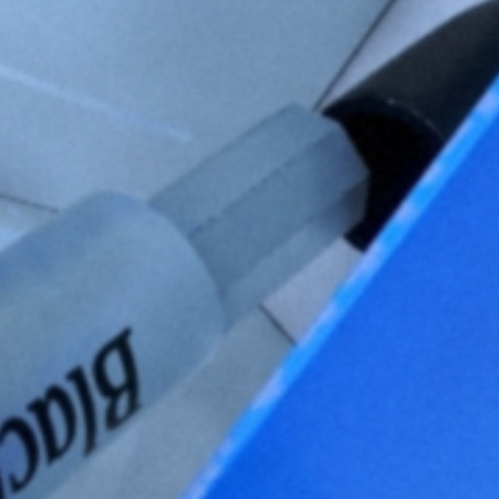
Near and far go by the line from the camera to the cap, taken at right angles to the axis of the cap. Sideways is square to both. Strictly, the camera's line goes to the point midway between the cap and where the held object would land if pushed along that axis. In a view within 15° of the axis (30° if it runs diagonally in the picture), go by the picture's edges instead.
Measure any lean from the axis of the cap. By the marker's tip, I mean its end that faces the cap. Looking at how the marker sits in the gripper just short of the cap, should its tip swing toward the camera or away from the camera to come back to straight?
Its tip should swing 3° away from the camera.

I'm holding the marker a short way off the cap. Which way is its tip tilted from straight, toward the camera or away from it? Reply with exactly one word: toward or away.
toward

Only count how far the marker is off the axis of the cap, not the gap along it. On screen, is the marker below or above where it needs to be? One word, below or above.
above

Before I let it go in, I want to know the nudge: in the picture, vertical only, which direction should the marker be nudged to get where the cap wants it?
Down

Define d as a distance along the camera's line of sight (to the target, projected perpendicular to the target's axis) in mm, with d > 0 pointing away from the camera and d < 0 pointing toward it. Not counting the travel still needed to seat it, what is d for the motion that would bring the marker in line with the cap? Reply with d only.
-4.6
